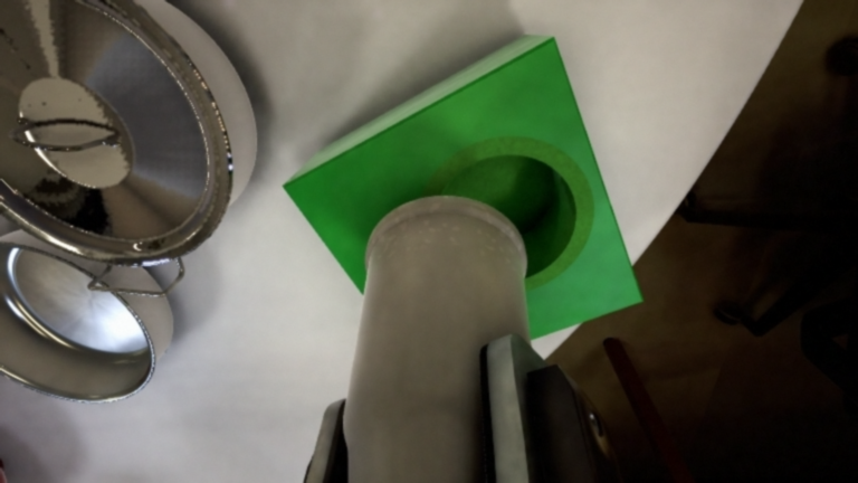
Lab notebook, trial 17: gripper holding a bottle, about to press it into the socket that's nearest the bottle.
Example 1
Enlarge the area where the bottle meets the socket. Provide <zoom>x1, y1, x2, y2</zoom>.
<zoom>250, 0, 690, 440</zoom>
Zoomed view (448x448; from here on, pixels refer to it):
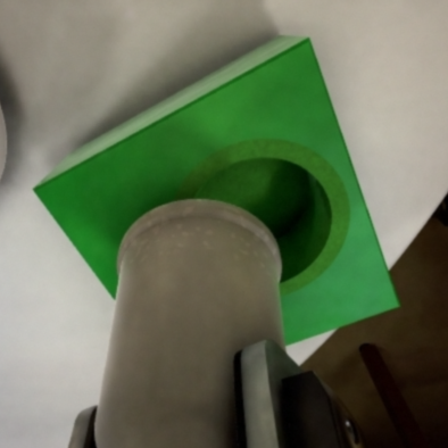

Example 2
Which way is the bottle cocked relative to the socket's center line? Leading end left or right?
right

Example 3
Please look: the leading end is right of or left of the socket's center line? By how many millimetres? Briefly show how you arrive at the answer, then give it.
Leading end at (198, 263), socket at (257, 228)
Gap along the axis ≈ 19.0 mm
Pushed straight in, it lands at (198, 233)
Its miss has a component of 59.2 px left
Scale that way ≈ 3.07 px/mm
Offset = 59.2 / 3.07 = 19.3 mm
So: left, 19.3 mm

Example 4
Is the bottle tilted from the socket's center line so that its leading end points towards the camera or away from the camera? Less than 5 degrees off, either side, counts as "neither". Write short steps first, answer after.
Leading end at (198, 263)
50 mm back along its center line: (193, 441)
If it were straight, that would be at (197, 409)
The difference has a component of 38.4 px away from the camera
At about 3.64 px/mm, that's 38.4 / 3.64 = 10.5 mm
Its back end leans asin(10.5 / 50) = 12° that way, so its leading end points towards the camera
So: towards
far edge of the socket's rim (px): (263, 286)
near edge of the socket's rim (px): (251, 158)
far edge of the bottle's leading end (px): (210, 313)
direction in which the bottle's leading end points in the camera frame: [0.05, -0.66, 0.75]
